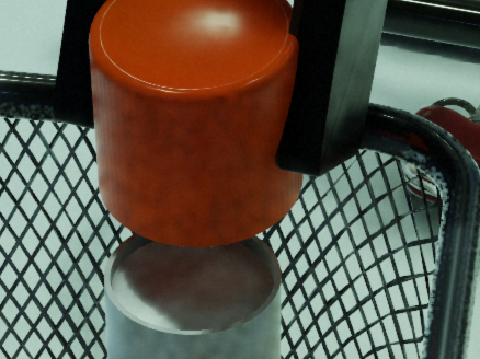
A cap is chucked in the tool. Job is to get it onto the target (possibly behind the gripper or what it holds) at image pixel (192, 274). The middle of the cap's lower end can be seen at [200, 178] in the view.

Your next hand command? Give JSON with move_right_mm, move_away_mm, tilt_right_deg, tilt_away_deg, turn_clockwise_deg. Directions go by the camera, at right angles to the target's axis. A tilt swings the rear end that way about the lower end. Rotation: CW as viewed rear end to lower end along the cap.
{"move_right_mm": -1.2, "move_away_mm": -7.7, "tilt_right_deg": 1, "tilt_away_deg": 4, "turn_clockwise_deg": 0}
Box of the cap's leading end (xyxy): [98, 112, 302, 248]
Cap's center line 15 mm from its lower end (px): [196, 91]
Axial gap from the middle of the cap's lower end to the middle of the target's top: 10.1 mm
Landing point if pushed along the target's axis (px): [201, 237]
